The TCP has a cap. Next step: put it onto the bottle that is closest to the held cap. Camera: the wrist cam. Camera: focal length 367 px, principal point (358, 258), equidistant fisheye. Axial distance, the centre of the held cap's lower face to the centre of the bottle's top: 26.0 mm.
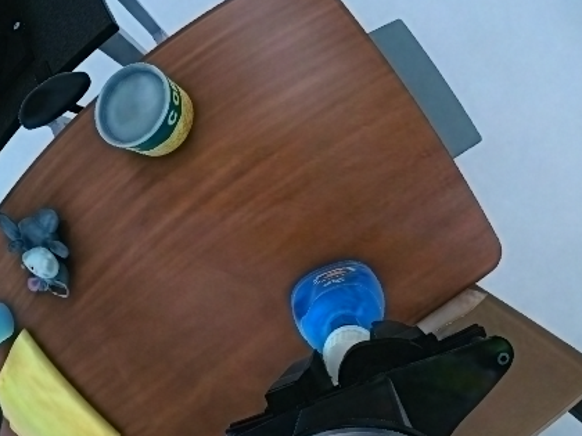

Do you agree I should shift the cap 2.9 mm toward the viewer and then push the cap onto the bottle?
Not yet. That move goes the wrong way. Tilt the cap's tail end 3.7° to the right and 12.3° away from the viewer, pivoting on its leading end. Shift the cap 2.9 mm away from the viewer. Then guide it straight on.
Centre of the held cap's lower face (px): (351, 351)
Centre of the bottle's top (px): (347, 338)
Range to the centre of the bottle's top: 20.1 cm
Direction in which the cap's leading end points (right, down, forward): [0.00, 0.06, 1.00]
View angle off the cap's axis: 11.3°
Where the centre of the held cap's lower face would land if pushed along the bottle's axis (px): (346, 333)
